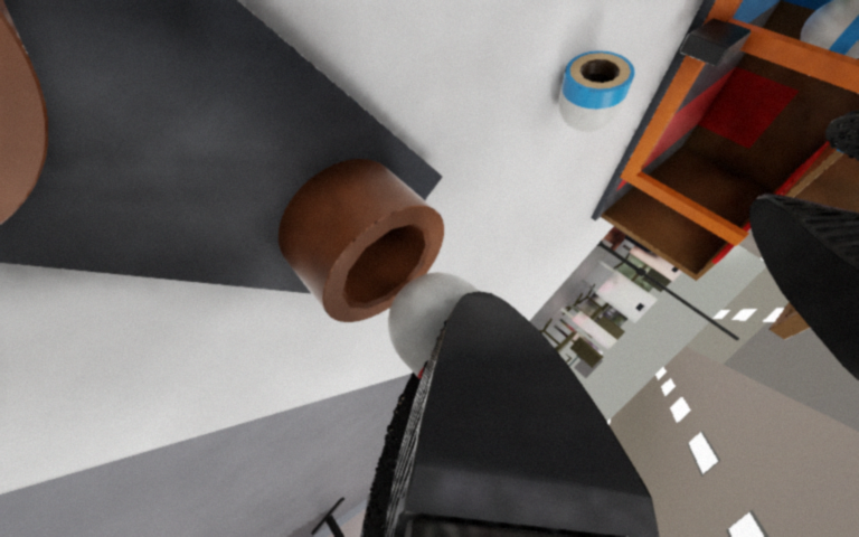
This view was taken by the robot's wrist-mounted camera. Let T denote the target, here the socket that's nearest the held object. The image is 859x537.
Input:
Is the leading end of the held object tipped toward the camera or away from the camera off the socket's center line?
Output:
toward
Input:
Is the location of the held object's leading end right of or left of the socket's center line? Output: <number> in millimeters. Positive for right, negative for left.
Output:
-0.8
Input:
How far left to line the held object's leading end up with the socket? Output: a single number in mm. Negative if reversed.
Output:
-0.8
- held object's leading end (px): [404, 288]
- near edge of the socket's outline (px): [369, 246]
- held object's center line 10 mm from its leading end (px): [429, 313]
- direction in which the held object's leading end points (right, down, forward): [-0.70, -0.67, 0.27]
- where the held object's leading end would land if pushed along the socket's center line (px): [387, 270]
